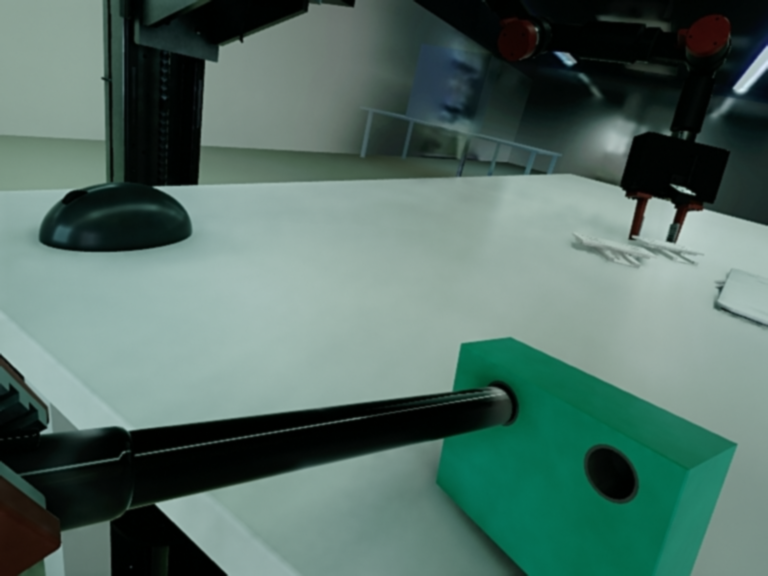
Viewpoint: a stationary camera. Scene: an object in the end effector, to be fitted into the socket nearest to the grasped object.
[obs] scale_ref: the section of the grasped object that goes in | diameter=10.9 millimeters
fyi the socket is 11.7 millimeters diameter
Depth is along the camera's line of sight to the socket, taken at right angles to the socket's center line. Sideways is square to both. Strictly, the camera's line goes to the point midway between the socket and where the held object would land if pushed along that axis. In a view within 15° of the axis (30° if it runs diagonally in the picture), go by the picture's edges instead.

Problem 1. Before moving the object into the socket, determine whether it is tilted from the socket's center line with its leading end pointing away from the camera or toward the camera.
Away
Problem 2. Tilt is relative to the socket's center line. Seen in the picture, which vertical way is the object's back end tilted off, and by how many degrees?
Up, 2°
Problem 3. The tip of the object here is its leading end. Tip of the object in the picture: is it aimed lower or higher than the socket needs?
lower
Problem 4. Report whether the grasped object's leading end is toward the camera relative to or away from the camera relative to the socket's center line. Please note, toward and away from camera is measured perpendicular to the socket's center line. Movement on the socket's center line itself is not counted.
Toward
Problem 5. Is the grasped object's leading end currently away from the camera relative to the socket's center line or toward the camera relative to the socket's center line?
Toward
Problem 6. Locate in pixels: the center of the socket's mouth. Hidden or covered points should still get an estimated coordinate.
[500, 403]
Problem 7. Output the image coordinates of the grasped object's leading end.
[498, 405]
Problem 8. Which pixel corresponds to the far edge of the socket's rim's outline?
[487, 406]
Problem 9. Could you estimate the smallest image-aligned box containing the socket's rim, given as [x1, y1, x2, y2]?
[486, 383, 516, 422]
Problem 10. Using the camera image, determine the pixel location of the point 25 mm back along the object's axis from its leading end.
[441, 415]
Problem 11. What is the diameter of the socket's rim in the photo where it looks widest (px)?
40
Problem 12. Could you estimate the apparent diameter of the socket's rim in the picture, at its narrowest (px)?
28
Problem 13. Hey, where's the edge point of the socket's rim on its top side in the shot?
[495, 384]
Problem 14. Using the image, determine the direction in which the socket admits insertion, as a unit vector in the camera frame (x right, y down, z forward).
[0.84, -0.03, 0.54]
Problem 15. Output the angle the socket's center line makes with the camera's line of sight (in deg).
45
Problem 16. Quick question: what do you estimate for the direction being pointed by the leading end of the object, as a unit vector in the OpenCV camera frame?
[0.74, 0.08, 0.66]
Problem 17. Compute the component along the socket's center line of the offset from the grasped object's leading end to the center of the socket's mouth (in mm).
6.4
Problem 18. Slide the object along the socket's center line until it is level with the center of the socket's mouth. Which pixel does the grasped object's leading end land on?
[513, 401]
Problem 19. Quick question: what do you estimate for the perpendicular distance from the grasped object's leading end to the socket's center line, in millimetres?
5.1
